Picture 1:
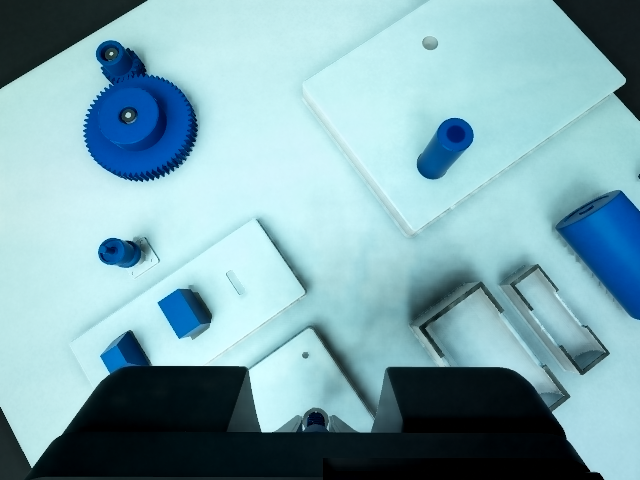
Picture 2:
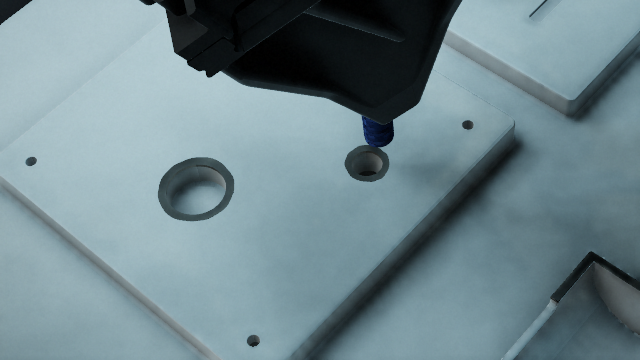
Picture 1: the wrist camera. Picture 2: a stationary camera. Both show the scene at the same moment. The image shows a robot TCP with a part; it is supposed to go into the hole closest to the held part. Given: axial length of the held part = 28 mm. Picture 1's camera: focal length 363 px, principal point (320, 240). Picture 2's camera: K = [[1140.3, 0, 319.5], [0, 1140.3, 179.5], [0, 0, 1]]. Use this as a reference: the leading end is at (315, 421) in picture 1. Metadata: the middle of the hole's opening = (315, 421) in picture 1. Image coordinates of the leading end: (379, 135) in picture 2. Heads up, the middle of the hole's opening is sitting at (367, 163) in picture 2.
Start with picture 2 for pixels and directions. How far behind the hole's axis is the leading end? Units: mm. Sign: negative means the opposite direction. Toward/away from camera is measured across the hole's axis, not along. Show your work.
Picture 2: leading end at (379, 135), hole at (367, 163)
Picture 1: leading end at (315, 421), hole at (315, 421)
Let g be the gap along the axis, d the offset away from picture 2's camera, and s the offset to the right in picture 2
s ≈ 3.8 mm
In picture 2 it looks 7.5 mm out along the axis: 0.58 g + 0.81 d - 0.01 s = 7.5
In picture 1 it looks 0.0 mm across the axis (right is positive): -0.99 d + 0.13 s = 0.0
Solving: g = 12.3 mm, d = 0.5 mm
Answer: +0.5
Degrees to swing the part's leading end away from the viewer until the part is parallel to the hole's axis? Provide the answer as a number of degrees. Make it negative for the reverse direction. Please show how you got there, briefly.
Leading end at (379, 135)
10 mm back along its center line: (376, 113)
If it were straight, that would be at (378, 113)
The difference has a component of 0.8 px toward the viewer
At about 2.94 px/mm, that's 0.8 / 2.94 = 0.3 mm
Its rear end leans asin(0.3 / 10) = 2° that way, so its leading end points away from the viewer
Answer: -2
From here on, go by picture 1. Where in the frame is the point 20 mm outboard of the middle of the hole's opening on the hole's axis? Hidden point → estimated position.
(314, 435)
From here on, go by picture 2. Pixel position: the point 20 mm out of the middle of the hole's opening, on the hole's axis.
(364, 120)
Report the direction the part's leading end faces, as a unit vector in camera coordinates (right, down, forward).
[0.11, 0.54, 0.83]
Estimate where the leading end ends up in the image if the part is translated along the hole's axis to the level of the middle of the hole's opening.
(380, 161)
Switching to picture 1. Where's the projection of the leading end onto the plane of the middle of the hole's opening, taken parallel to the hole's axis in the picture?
(316, 413)
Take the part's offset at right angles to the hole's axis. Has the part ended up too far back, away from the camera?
No
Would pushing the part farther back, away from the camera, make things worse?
No
